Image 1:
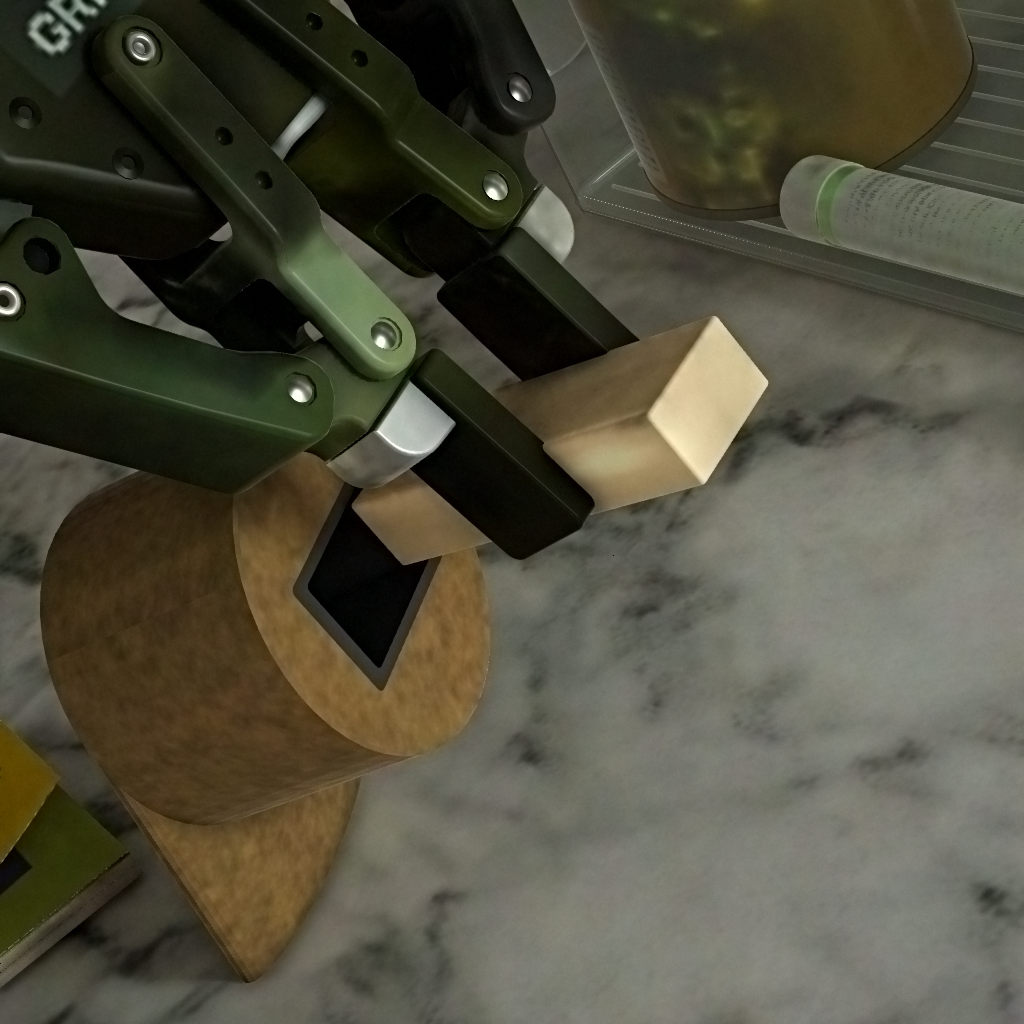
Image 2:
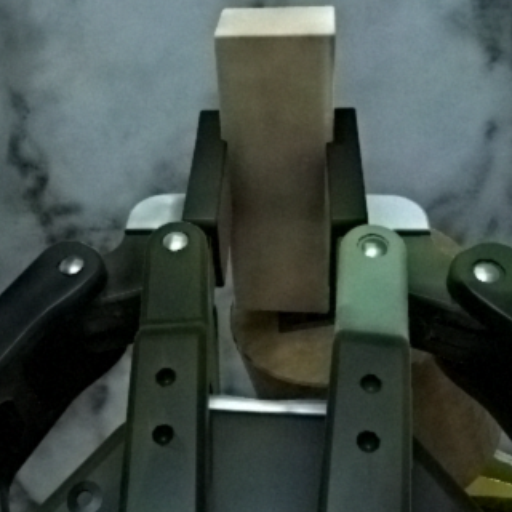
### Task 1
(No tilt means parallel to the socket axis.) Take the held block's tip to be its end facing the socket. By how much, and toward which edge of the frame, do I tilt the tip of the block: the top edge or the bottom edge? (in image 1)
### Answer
4° toward the bottom edge
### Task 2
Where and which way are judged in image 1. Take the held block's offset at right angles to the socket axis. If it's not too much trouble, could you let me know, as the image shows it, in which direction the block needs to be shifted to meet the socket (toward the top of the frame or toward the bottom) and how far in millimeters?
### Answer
Toward the bottom of the frame, 10.6 mm
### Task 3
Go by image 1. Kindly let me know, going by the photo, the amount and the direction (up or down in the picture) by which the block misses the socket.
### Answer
Up, 10.6 mm
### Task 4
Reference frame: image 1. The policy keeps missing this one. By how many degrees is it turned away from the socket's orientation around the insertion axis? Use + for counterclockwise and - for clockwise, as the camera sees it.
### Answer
-2°
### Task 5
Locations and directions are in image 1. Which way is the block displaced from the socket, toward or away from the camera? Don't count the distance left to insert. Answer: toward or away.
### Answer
away
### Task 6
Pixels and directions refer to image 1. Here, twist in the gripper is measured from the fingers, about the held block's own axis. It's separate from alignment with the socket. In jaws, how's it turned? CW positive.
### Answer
+2°
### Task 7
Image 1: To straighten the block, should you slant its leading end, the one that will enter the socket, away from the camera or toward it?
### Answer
toward
